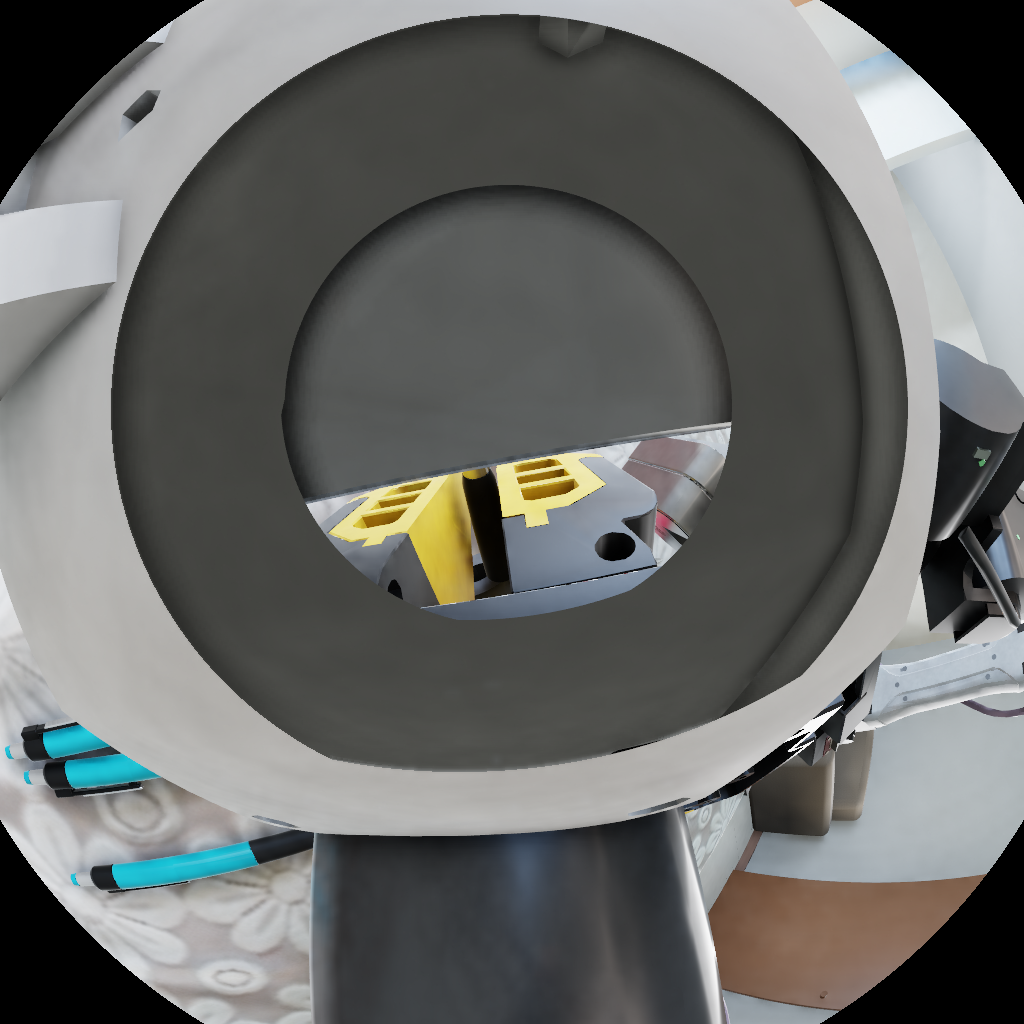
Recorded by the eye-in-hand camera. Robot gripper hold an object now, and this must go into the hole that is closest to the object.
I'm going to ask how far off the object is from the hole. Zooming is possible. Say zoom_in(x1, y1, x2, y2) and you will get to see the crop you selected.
zoom_in(430, 460, 580, 610)
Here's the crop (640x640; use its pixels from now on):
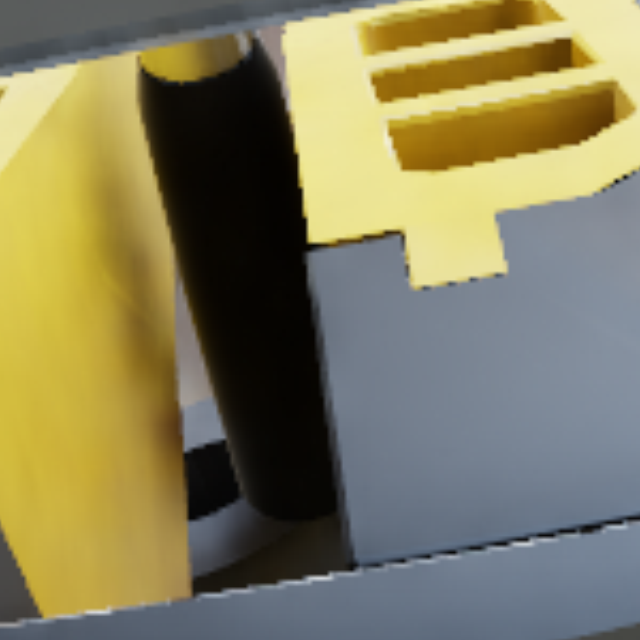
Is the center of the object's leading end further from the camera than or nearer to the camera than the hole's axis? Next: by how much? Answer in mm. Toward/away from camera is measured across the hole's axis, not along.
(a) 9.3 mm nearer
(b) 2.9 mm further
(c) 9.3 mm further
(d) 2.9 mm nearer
a
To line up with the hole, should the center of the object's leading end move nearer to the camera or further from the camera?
further
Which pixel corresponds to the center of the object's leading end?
(302, 470)
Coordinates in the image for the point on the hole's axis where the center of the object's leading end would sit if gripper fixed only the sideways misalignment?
(190, 459)
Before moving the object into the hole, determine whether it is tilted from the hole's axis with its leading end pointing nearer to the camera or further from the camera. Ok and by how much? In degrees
18° further
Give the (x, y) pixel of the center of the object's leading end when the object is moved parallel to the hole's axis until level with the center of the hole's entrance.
(312, 492)
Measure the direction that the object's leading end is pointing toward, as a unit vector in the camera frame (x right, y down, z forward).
[0.15, 0.76, 0.63]
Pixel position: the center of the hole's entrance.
(200, 481)
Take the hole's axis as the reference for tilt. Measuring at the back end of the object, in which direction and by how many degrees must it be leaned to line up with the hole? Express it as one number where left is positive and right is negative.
+6°
